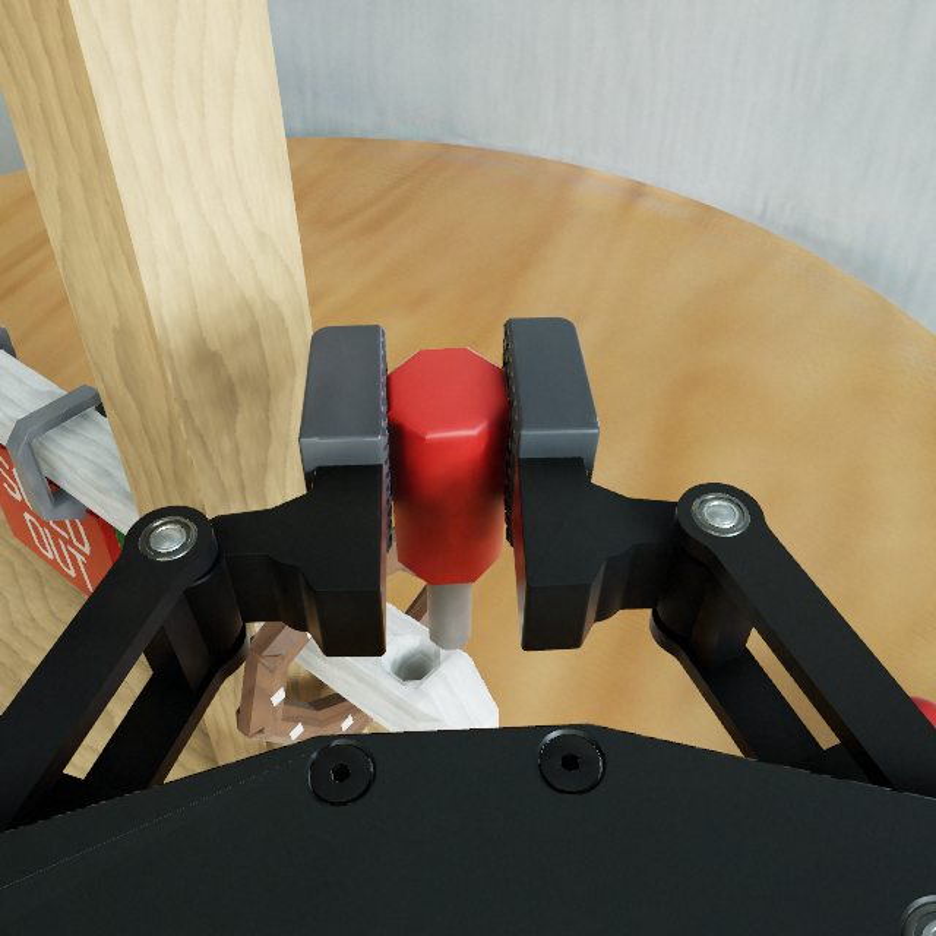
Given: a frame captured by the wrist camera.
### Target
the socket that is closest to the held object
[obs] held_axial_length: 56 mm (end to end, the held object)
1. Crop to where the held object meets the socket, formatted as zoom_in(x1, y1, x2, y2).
zoom_in(270, 400, 670, 800)
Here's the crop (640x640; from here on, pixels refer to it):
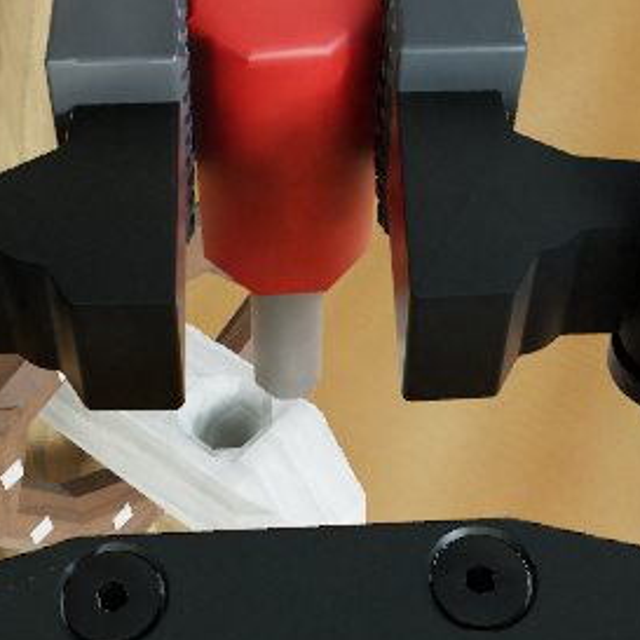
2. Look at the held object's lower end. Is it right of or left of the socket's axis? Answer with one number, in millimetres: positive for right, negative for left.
6
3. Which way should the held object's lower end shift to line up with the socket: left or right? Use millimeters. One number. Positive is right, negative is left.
-6
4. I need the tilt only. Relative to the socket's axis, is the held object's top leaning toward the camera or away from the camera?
Toward
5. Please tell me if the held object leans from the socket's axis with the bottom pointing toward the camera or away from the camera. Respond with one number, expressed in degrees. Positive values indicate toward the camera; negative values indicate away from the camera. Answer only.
-11
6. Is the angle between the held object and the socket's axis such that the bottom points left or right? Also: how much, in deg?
0°
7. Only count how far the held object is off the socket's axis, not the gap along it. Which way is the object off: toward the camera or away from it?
Toward the camera, 8 mm.
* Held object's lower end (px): [287, 388]
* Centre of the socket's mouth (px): [225, 412]
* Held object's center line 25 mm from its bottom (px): [285, 240]
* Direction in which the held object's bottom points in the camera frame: [-0.01, 0.61, 0.79]
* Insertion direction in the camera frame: [0.01, 0.75, 0.66]
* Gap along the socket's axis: 13 mm
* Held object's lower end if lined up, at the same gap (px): [218, 328]
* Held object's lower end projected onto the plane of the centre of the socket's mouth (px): [290, 473]
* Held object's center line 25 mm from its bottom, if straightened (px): [279, 194]
